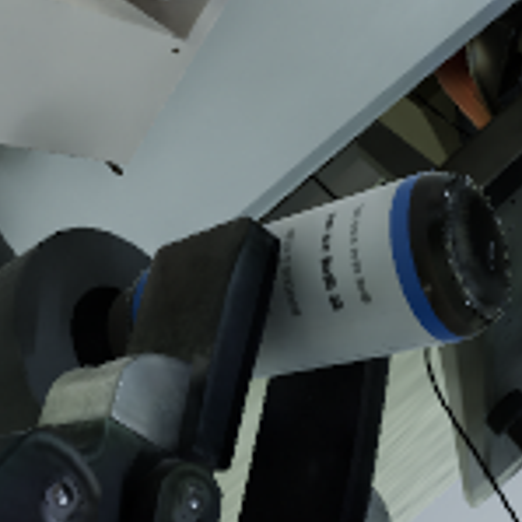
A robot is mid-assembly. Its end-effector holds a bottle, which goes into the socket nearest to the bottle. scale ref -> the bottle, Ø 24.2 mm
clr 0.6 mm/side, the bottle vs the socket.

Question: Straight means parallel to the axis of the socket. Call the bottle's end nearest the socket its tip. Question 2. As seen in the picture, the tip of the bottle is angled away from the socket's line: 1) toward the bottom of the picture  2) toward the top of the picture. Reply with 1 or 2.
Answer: 2

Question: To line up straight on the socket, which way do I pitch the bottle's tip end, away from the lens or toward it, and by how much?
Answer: Toward the lens, 8°

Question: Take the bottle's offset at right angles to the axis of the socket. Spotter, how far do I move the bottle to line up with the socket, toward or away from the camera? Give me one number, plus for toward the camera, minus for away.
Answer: -1.9 mm

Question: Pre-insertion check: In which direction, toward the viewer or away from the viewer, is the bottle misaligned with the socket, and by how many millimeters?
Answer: Toward the viewer, 1.9 mm
